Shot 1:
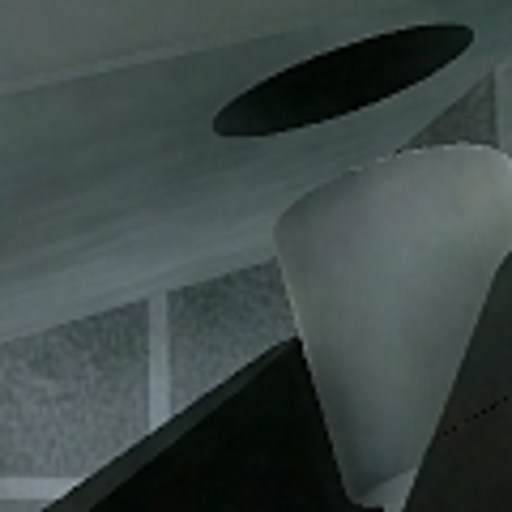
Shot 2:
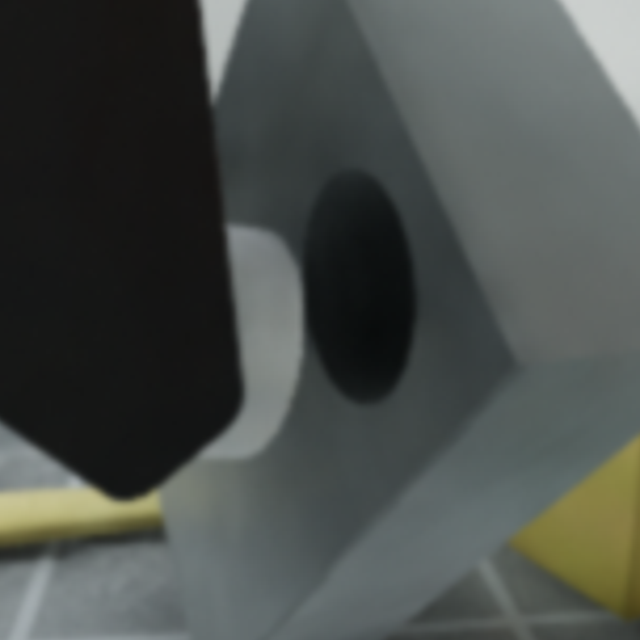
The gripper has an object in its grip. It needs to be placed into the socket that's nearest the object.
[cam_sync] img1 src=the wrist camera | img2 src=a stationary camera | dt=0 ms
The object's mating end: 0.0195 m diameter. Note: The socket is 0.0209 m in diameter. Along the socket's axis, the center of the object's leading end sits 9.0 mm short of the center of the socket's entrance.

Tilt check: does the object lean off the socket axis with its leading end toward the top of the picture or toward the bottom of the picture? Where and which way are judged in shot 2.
Down

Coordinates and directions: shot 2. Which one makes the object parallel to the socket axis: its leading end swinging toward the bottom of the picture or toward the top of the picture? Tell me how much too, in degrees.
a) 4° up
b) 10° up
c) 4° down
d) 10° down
b

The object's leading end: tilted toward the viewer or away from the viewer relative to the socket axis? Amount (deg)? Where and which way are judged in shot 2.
3° away

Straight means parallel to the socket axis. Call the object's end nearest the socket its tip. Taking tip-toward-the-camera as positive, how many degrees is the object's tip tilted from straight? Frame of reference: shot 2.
-3 degrees

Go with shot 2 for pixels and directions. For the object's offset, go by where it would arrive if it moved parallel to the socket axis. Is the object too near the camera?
No
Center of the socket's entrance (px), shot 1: (344, 83)
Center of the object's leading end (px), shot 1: (392, 200)
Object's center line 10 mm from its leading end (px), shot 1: (429, 321)
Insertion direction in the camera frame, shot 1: [-0.36, -0.91, 0.19]
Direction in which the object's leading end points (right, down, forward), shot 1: [-0.31, -0.88, 0.37]
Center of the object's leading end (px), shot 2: (251, 342)
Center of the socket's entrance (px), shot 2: (352, 286)
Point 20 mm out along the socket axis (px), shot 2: (124, 306)
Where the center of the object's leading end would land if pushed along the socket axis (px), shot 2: (345, 332)
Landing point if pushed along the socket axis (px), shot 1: (352, 94)

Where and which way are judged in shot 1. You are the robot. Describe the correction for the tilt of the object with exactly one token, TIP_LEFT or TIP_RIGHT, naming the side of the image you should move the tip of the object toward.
TIP_LEFT

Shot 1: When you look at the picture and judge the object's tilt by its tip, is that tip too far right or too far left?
The tip is too far right.
